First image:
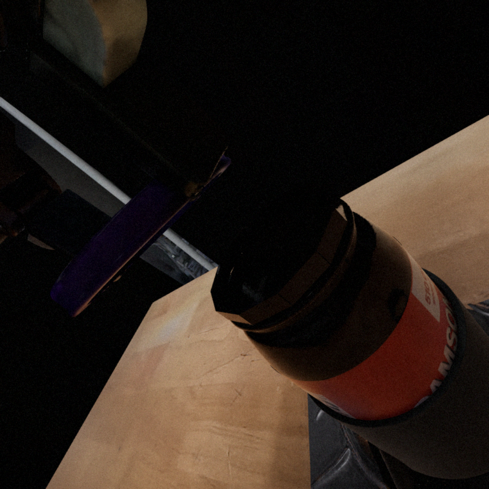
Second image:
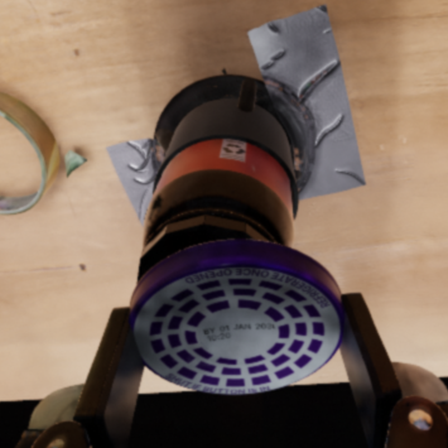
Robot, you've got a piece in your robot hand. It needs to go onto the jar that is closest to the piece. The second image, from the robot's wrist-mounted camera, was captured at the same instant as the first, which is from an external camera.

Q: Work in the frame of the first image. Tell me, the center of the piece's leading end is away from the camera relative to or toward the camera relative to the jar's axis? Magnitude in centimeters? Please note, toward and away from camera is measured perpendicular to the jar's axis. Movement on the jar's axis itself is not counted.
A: away, 0.02 cm
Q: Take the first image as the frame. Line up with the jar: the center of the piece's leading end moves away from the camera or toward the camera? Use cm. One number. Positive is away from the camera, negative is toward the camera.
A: -0.02
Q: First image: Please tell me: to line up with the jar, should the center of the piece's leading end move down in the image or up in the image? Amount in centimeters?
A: up, 2.11 cm
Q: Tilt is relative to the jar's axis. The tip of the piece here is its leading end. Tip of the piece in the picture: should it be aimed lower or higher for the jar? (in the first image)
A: higher
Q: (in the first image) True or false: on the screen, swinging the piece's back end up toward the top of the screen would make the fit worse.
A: True
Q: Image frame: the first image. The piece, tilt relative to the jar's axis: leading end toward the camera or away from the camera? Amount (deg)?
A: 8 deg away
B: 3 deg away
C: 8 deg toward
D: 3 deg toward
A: C
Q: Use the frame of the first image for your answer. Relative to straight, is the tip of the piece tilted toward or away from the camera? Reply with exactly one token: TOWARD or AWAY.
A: TOWARD
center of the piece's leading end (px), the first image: [159, 234]
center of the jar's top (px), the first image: [264, 242]
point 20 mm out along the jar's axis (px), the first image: [224, 207]
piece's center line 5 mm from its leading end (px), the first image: [147, 223]
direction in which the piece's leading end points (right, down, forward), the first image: [0.69, 0.69, 0.22]
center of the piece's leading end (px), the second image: [237, 314]
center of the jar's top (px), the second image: [210, 287]
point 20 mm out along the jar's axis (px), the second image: [204, 326]
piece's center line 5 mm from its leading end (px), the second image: [237, 328]
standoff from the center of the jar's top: 3.11 cm
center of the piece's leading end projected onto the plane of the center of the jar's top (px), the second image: [241, 254]
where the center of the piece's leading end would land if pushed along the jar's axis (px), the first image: [228, 286]
